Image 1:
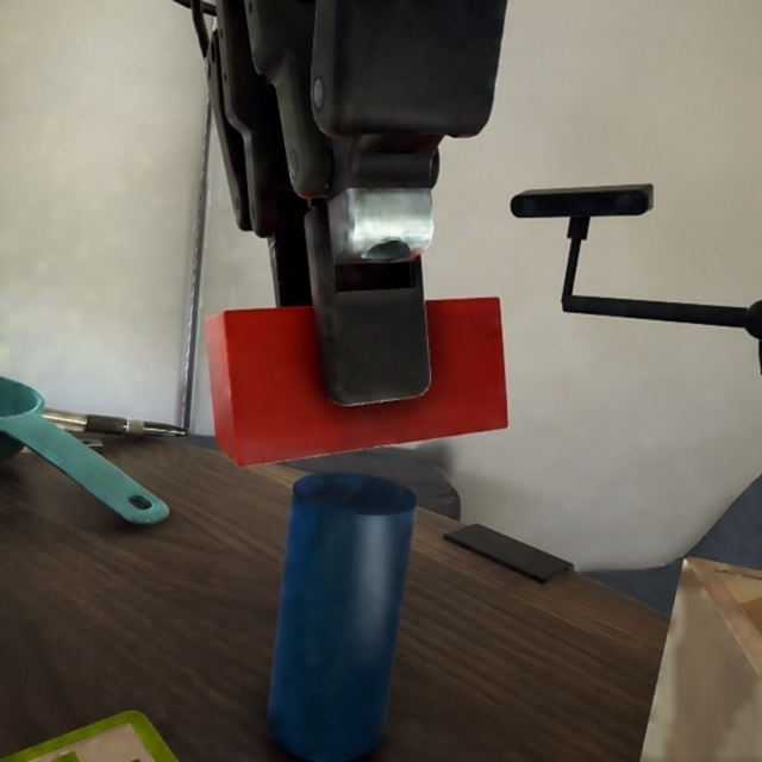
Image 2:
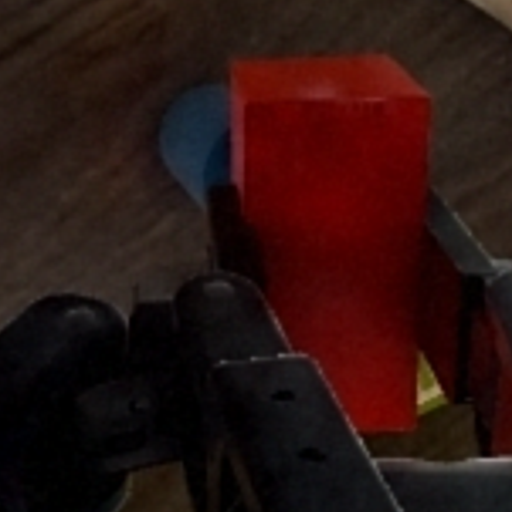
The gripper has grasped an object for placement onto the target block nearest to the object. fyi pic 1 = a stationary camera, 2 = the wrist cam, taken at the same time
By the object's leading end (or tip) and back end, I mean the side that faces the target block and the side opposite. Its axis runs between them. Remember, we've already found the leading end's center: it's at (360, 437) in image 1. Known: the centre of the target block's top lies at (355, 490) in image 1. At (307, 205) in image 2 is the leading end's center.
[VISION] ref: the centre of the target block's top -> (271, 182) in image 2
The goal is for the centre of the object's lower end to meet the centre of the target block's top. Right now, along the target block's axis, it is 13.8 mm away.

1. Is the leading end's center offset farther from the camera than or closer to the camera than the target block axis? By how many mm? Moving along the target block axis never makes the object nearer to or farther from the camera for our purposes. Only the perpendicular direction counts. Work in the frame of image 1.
4 mm closer

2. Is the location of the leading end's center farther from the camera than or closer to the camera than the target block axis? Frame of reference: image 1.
closer

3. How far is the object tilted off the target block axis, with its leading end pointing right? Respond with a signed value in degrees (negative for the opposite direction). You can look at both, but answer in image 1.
11.3

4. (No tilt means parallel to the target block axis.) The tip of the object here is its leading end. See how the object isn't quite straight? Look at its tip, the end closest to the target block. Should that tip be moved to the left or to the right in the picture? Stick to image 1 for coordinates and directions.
Left

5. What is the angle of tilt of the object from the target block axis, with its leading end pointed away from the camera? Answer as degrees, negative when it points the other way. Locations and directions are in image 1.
-4.5

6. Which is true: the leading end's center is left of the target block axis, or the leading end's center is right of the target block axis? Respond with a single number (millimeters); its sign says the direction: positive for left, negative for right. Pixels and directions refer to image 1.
0
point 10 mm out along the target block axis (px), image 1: (360, 450)
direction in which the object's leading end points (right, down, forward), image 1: [0.07, 0.99, 0.08]
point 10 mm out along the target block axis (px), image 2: (284, 192)
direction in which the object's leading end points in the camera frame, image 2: [-0.01, -0.24, 0.97]
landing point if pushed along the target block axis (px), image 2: (287, 189)
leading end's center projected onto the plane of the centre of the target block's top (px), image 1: (353, 496)
